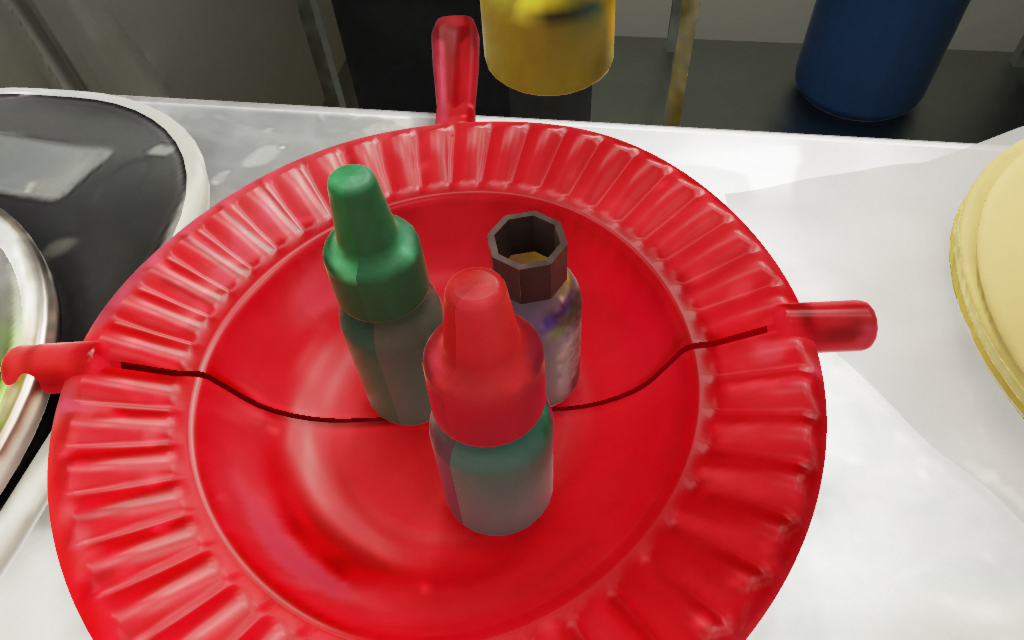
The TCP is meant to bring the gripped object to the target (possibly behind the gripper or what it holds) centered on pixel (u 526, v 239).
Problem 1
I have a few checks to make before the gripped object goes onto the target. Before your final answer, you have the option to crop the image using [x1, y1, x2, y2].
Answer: [400, 0, 790, 390]
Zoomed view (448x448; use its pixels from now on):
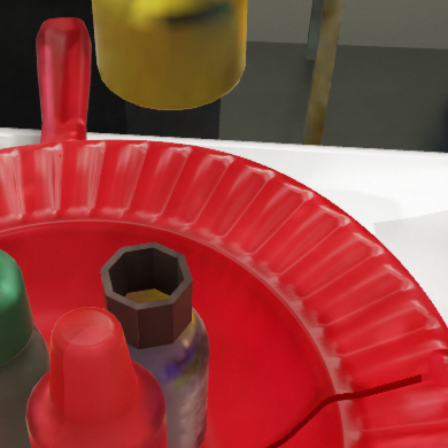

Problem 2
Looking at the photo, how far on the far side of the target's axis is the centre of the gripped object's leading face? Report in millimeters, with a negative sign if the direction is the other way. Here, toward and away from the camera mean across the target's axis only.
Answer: 2.5

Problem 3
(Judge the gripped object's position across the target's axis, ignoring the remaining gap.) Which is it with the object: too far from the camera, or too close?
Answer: Too far from the camera, 2.5 mm.

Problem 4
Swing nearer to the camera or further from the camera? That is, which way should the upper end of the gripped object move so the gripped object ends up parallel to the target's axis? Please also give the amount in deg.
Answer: 0°
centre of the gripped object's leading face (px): [171, 68]
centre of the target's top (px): [145, 274]
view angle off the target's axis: 44°
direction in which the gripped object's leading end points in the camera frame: [0.05, 0.60, 0.80]
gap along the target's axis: 39.1 mm
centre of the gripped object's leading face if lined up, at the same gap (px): [136, 80]
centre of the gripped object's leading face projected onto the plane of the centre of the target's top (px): [172, 263]
